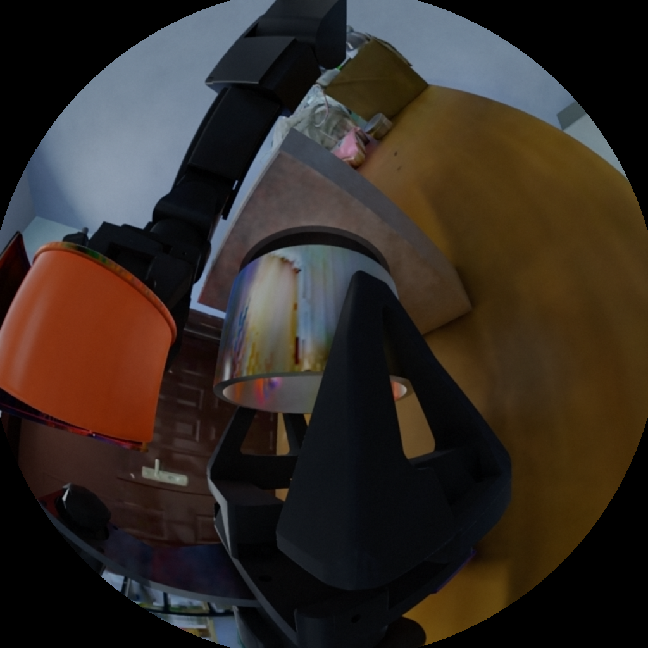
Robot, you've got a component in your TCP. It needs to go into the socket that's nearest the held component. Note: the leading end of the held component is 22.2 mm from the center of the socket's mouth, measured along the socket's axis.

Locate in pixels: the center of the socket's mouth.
[314, 288]
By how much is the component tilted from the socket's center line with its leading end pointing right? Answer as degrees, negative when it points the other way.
-1
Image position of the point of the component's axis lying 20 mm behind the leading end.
[314, 344]
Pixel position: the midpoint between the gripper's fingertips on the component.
[308, 328]
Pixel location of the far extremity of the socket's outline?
[313, 324]
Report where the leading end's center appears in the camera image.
[313, 308]
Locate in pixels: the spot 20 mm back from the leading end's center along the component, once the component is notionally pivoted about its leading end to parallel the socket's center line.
[313, 343]
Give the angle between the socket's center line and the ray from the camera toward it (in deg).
50
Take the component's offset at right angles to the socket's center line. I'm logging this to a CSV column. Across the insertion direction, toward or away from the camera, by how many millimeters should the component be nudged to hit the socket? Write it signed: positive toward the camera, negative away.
-11
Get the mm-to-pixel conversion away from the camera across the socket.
1.1
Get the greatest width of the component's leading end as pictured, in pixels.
165
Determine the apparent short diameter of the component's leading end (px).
98
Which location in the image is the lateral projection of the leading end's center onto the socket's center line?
[314, 319]
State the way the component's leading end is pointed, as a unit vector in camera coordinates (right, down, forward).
[-0.03, -0.87, 0.50]
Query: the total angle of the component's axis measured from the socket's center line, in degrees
2
